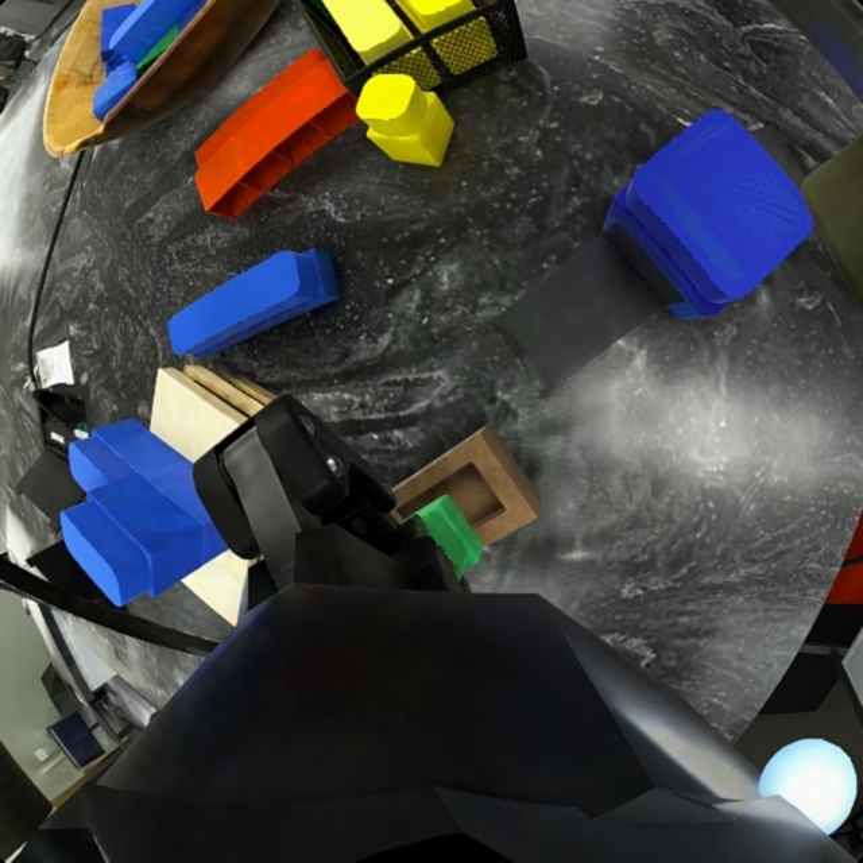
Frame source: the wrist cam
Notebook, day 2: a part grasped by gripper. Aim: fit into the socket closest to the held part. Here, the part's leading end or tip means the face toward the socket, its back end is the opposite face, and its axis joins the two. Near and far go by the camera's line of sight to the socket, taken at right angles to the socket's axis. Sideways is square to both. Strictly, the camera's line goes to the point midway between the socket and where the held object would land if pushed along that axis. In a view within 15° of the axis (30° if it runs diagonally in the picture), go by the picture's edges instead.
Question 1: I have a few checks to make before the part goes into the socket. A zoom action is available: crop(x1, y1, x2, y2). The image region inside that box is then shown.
crop(280, 400, 550, 670)
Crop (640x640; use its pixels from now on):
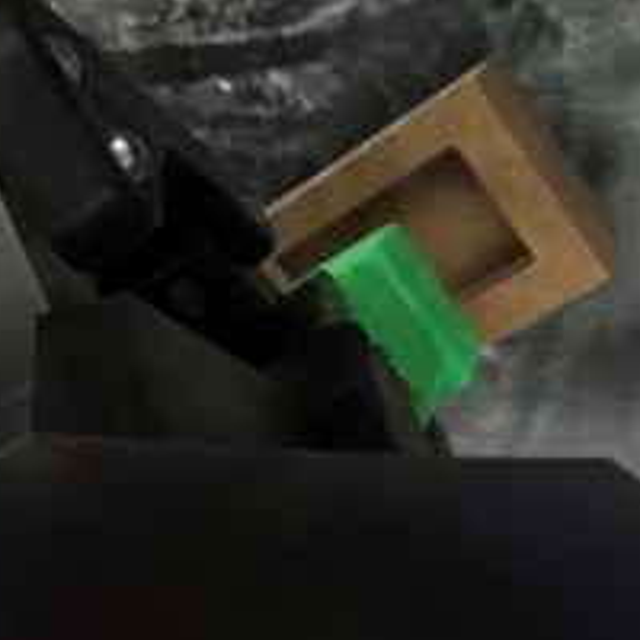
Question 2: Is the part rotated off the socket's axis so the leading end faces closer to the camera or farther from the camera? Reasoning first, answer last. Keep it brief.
If it were straight, the part would be seen about 35° from end-on
It's seen about 29° from end-on
Its back end leans 35 - 29 = 6° closer to the camera, so its leading end points farther from the camera
Final answer: farther
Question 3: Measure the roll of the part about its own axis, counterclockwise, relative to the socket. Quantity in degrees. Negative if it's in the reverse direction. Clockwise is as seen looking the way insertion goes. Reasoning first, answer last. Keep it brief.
Across its leading end, its midline runs from (273, 295) to (360, 412)
Matched to the socket, that would run from (273, 295) to (360, 412)
So it's rolled about 0°
Final answer: 0
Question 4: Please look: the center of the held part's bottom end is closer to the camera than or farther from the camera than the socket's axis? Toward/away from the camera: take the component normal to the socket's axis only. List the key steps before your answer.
Leading end at (317, 355), socket at (383, 270)
Gap along the axis ≈ 28.8 mm
Pushed straight in, it lands at (359, 299)
Its miss has a component of 36.7 px farther from the camera
Scale that way ≈ 3.69 px/mm
Offset = 36.7 / 3.69 = 9.9 mm
Final answer: farther
